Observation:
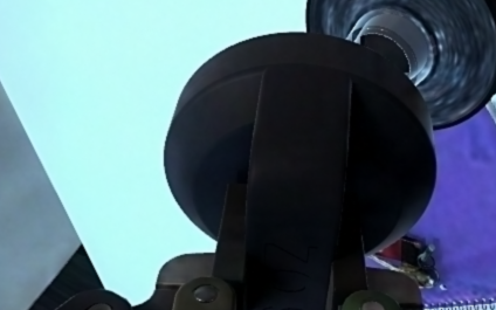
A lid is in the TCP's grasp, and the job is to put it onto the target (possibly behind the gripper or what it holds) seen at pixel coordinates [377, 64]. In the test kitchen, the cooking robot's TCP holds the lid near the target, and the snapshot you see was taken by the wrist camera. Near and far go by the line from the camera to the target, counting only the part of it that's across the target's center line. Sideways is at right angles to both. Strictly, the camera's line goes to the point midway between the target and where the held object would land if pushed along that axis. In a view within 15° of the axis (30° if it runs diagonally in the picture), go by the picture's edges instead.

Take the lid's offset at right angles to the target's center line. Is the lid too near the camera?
No
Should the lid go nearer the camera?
Yes
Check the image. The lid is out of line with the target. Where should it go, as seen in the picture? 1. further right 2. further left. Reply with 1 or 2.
1
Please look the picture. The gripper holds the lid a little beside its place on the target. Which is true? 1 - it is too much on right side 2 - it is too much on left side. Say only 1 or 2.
2
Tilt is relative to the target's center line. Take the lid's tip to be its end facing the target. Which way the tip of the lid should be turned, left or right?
It should be turned to the right.
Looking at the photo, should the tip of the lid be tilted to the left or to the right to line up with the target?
To the right.
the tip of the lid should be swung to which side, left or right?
right
